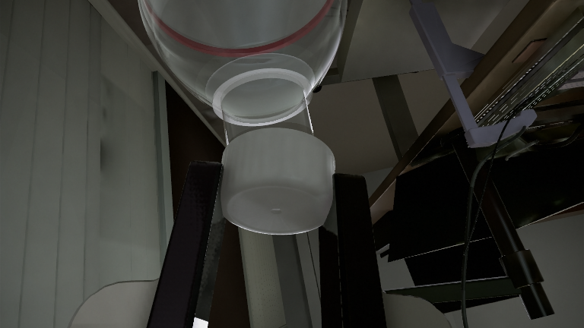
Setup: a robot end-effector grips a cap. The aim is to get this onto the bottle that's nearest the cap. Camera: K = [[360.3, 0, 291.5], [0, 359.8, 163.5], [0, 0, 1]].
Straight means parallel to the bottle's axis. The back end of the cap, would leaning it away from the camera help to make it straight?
Yes

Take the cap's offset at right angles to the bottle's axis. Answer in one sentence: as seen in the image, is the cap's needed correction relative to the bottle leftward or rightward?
Its needed correction is leftward.

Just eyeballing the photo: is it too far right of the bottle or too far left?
It's too far right.

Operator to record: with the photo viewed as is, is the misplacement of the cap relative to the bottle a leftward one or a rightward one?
Rightward

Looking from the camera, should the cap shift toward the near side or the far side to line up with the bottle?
Far side

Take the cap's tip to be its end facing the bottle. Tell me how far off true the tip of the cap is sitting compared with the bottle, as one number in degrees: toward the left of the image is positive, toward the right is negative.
-11°

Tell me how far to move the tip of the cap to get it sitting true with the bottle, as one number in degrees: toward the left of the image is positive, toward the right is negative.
11°
